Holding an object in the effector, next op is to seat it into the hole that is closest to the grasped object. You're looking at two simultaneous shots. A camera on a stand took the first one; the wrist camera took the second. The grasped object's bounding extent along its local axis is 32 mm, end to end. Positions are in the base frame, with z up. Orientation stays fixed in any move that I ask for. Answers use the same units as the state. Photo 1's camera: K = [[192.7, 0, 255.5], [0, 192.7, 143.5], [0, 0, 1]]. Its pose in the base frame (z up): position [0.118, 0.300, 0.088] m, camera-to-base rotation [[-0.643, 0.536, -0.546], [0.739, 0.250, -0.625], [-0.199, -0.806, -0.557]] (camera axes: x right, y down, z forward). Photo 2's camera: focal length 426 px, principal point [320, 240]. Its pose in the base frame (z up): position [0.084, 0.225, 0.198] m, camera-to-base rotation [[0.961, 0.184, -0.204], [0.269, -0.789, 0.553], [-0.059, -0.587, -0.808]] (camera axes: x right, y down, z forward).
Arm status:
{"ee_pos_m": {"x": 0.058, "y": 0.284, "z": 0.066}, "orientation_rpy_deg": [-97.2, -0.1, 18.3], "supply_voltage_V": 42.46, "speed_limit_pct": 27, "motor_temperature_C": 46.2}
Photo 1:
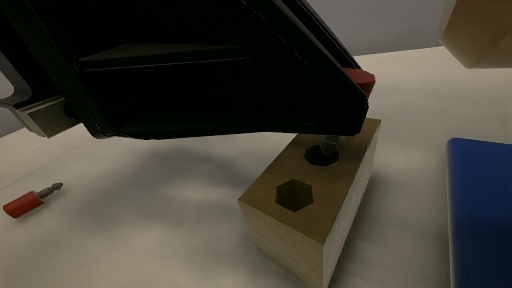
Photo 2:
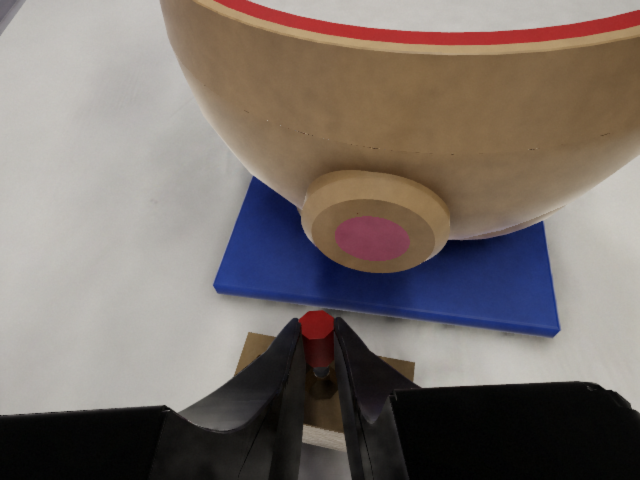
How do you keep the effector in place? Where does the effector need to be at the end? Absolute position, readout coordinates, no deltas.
{"x": 0.058, "y": 0.284, "z": 0.066}
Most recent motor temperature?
46.2 C
